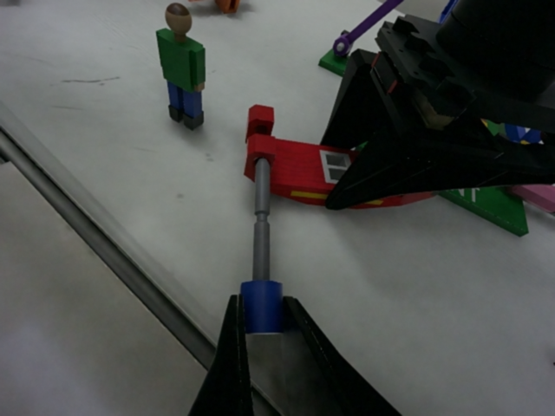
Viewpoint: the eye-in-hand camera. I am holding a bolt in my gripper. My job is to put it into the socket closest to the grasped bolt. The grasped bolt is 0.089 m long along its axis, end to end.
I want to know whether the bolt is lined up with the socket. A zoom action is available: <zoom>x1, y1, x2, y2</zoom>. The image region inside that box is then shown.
<zoom>190, 90, 310, 210</zoom>
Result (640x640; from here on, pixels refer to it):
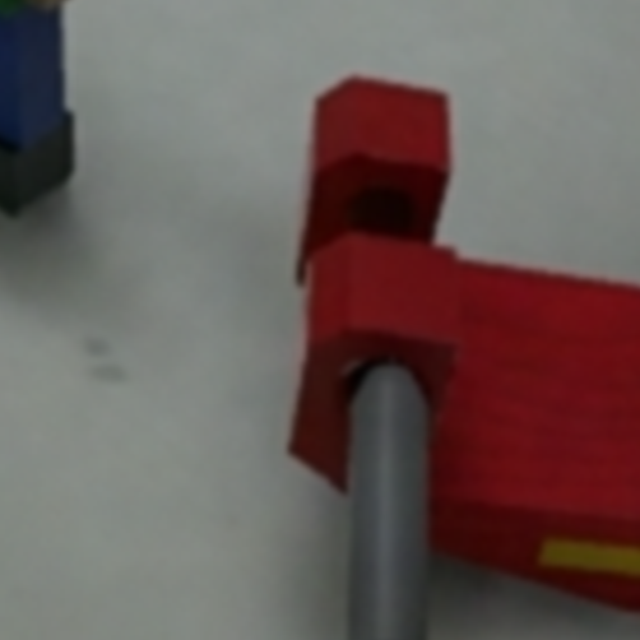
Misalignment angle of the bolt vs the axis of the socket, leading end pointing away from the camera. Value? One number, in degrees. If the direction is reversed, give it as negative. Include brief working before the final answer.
Leading end at (390, 377)
20 mm back along its center line: (387, 536)
If it were straight, that would be at (391, 525)
The difference has a component of 11.4 px farther from the camera
At about 6.11 px/mm, that's 11.4 / 6.11 = 1.9 mm
Its rear end leans asin(1.9 / 20) = 5° that way, so its leading end points closer to the camera
=> -5
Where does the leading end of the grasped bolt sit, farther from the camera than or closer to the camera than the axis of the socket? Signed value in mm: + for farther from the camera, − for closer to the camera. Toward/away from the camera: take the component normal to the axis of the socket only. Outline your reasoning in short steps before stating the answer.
Leading end at (390, 377), socket at (380, 219)
Gap along the axis ≈ 29.7 mm
Pushed straight in, it lands at (387, 195)
Its miss has a component of 23.7 px closer to the camera
Scale that way ≈ 6.73 px/mm
Offset = 23.7 / 6.73 = 3.5 mm
=> -3.5
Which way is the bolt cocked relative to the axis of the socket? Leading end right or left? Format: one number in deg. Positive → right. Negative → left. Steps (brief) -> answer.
Leading end at (390, 377)
20 mm back along its center line: (387, 536)
If it were straight, that would be at (391, 525)
The difference has a component of 4.2 px left
At about 10.03 px/mm, that's 4.2 / 10.03 = 0.4 mm
Its rear end leans asin(0.4 / 20) = 1° that way, so its leading end points right
=> 1
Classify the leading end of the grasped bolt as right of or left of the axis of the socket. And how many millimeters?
0.9 mm right
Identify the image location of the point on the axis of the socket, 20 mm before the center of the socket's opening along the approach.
(381, 337)
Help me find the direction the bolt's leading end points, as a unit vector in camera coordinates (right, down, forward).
[-0.02, -0.88, 0.47]
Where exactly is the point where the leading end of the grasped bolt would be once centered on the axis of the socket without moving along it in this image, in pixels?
(382, 400)
